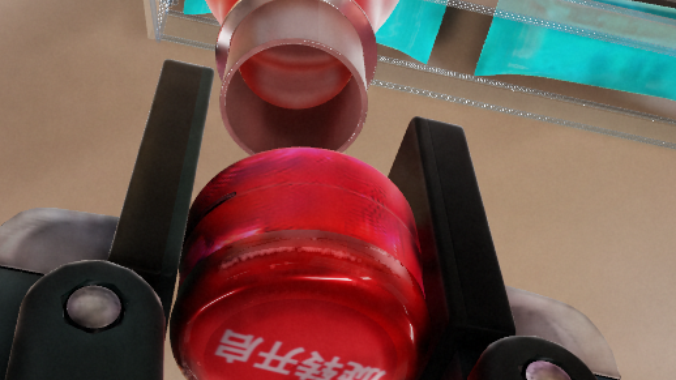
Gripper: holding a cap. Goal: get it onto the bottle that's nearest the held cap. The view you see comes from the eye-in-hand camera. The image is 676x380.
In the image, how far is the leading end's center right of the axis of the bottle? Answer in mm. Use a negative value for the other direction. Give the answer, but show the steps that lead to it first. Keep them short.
Leading end at (300, 235), bottle at (293, 107)
Gap along the axis ≈ 33.1 mm
Pushed straight on, it lands at (304, 104)
Its miss has a component of 11.3 px right
Scale that way ≈ 6.31 px/mm
Offset = 11.3 / 6.31 = 1.8 mm
=> 1.8

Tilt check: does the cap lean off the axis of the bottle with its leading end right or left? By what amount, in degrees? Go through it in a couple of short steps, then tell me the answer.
Leading end at (300, 235)
10 mm back along its center line: (300, 296)
If it were straight, that would be at (298, 291)
The difference has a component of 2.4 px right
At about 8.87 px/mm, that's 2.4 / 8.87 = 0.3 mm
Its rear end leans asin(0.3 / 10) = 2° that way, so its leading end points left
=> Left, 2°

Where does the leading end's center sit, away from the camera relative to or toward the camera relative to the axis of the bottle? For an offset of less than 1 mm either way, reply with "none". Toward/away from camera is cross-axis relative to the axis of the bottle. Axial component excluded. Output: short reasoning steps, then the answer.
Leading end at (300, 235), bottle at (293, 107)
Gap along the axis ≈ 33.1 mm
Pushed straight on, it lands at (304, 104)
Its miss has a component of 3.6 px toward the camera
Scale that way ≈ 5.53 px/mm
Offset = 3.6 / 5.53 = 0.7 mm
=> none

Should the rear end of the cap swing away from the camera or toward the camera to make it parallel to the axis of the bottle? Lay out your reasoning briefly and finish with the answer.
If it were straight, the cap would be seen about 39° from end-on
It's seen about 44° from end-on
Its rear end leans 44 - 39 = 5° away from the camera, so its leading end points toward the camera
=> Toward
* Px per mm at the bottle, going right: 6.3
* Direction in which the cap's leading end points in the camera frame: [0.03, -0.63, 0.78]
